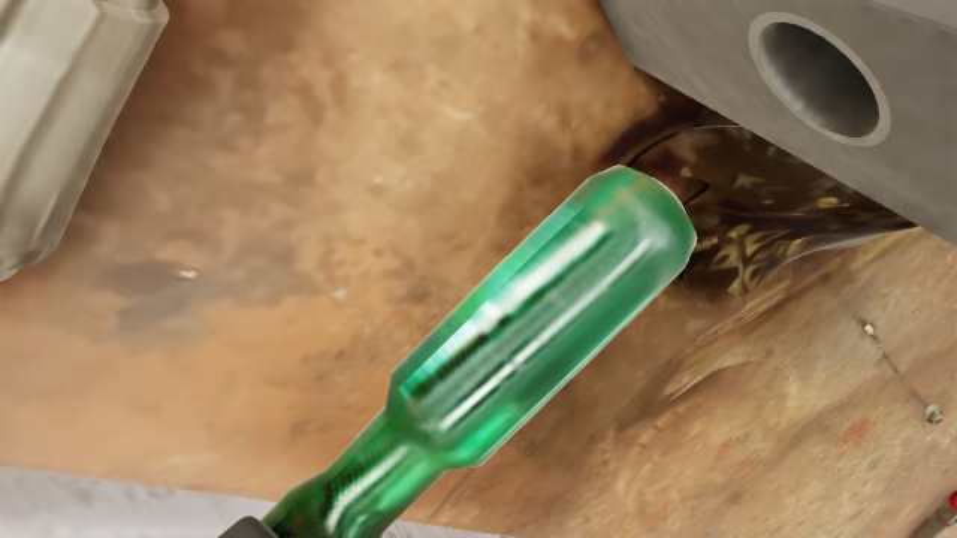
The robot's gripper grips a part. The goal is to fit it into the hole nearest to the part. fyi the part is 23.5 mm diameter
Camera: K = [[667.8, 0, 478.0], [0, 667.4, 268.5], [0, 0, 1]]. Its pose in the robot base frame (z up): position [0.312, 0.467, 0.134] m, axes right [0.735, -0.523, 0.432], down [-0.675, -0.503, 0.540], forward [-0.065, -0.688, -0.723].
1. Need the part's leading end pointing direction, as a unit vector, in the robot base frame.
[0.99, -0.05, -0.09]

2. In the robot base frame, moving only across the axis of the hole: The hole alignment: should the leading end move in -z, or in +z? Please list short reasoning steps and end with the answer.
Move down in the image ≈ 2.8 mm, along [0.00, -0.64, 0.77]
Move away from the camera ≈ -0.1 mm, along [0.00, -0.77, -0.64]
z: 2.8 × 0.77 + -0.1 × -0.64 = 2.2 mm
So: +z

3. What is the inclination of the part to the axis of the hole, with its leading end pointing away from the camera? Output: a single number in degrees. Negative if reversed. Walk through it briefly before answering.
If it were straight, the part would be seen about 78° from end-on
It's seen about 73° from end-on
Its back end leans 78 - 73 = 5° toward the camera, so its leading end points away from the camera
So: 5

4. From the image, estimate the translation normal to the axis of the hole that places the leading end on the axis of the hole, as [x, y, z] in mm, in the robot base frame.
[0.0, -1.7, 2.2]

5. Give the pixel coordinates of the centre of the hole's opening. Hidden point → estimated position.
(814, 81)

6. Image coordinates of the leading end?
(665, 194)

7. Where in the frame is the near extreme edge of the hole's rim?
(845, 54)

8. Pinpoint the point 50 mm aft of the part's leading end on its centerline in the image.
(466, 389)

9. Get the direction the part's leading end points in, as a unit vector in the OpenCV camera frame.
[0.72, -0.70, 0.03]

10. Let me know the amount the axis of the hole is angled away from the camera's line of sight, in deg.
65°

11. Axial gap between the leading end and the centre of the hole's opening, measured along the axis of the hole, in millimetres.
32.2 mm

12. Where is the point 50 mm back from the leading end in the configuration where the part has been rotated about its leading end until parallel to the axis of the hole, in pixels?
(462, 378)
